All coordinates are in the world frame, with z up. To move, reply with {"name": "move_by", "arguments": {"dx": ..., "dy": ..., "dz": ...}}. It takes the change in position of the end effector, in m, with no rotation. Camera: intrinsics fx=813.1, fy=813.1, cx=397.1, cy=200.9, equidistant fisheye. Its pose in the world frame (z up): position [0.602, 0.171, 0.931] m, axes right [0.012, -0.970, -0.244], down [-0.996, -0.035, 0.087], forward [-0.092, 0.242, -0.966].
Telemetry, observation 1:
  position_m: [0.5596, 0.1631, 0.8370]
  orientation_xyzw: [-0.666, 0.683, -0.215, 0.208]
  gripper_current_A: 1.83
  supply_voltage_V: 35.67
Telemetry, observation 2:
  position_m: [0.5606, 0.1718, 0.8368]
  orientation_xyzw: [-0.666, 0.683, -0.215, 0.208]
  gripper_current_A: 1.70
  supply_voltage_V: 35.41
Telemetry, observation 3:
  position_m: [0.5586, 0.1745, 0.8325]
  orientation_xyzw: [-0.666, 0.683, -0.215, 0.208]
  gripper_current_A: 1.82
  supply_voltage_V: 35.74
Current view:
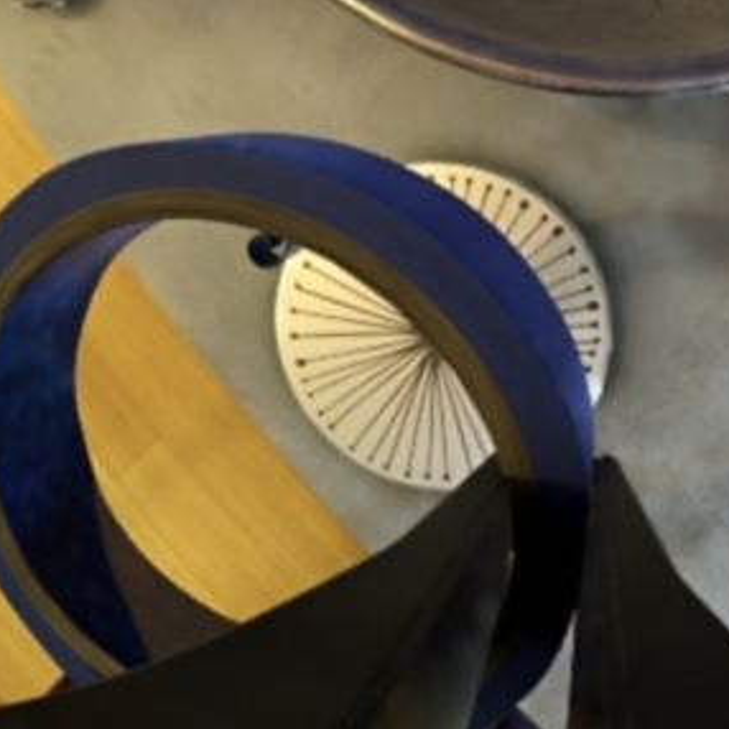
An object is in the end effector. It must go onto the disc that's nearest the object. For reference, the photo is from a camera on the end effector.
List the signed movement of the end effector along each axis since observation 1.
[-0.0010, 0.0114, -0.0045]
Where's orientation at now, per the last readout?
[-0.666, 0.683, -0.215, 0.208]
